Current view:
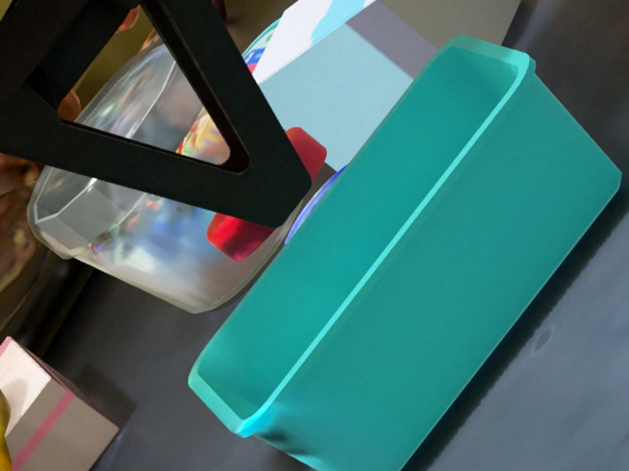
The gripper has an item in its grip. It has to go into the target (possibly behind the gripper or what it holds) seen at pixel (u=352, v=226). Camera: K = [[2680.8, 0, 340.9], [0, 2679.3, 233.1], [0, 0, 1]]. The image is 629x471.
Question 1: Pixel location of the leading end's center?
(281, 206)

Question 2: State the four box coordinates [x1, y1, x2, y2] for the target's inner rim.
[193, 44, 526, 426]

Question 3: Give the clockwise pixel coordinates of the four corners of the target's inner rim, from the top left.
(447, 44), (526, 68), (247, 426), (193, 370)

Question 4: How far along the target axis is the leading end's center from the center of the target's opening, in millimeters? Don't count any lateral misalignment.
8.6 mm

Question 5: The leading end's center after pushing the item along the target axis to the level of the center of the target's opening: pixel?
(308, 227)

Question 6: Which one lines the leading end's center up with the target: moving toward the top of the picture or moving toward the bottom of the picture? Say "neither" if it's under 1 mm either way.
up

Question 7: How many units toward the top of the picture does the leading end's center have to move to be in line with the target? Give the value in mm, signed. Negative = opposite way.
6.8

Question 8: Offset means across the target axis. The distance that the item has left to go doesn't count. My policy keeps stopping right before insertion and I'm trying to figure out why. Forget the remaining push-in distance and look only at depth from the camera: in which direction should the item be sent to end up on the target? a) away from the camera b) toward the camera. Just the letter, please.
b

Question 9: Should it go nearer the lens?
Yes

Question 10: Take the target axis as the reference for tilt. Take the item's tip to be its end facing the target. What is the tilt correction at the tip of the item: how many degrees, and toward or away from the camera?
7° away from the camera

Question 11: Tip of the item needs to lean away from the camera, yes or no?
Yes
